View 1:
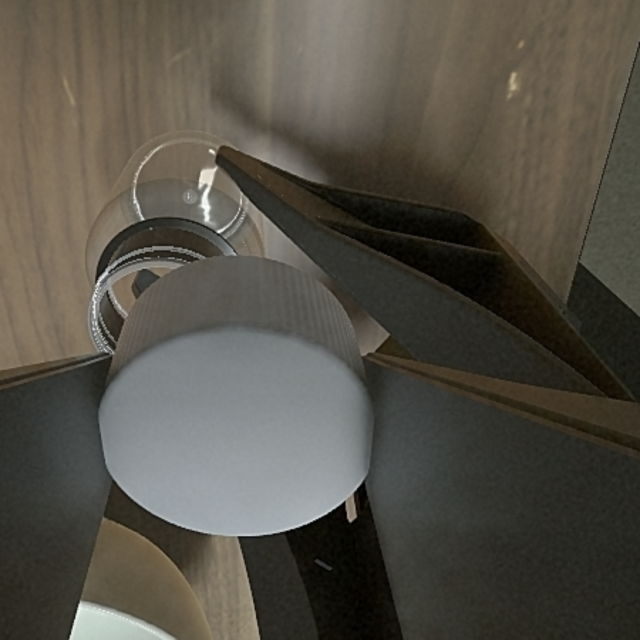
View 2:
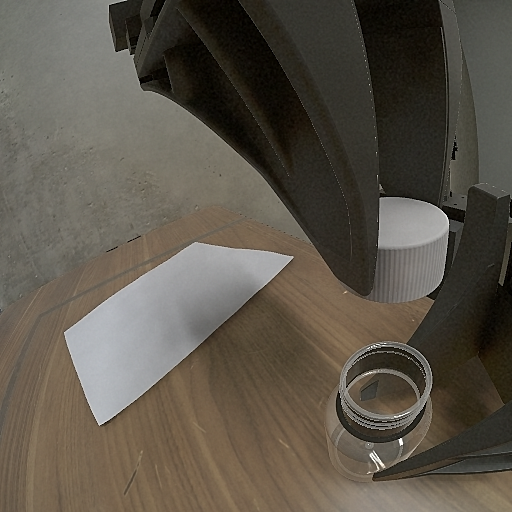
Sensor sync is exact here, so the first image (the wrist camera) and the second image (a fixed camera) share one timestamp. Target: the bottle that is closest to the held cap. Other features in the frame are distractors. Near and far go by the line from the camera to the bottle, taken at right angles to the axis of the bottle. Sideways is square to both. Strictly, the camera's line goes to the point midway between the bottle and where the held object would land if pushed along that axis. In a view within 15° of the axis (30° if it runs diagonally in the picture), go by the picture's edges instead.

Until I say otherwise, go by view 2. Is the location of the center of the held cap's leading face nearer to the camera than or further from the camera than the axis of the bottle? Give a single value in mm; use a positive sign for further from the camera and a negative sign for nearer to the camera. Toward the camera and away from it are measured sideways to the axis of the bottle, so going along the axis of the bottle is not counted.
22.2

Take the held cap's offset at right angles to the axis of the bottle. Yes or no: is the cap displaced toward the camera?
No

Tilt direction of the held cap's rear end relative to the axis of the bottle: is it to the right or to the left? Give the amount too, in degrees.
0°

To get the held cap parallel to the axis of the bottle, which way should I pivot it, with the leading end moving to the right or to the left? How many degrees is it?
0°

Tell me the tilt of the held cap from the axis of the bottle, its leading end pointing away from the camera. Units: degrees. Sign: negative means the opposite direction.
0
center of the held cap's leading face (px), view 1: (242, 358)
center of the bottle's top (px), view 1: (162, 327)
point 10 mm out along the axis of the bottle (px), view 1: (156, 357)
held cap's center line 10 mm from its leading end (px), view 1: (242, 403)
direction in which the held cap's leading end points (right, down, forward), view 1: [0.03, -0.44, 0.90]
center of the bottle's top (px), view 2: (387, 376)
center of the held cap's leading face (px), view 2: (392, 267)
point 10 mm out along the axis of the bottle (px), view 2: (390, 358)
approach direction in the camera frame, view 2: [0.25, 0.86, 0.44]
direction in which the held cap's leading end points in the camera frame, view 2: [0.25, 0.86, 0.45]
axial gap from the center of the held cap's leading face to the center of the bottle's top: 29.1 mm
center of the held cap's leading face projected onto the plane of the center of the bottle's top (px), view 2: (387, 329)
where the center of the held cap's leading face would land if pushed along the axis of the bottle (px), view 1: (241, 268)

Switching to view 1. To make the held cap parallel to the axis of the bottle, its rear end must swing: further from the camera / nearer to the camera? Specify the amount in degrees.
0°
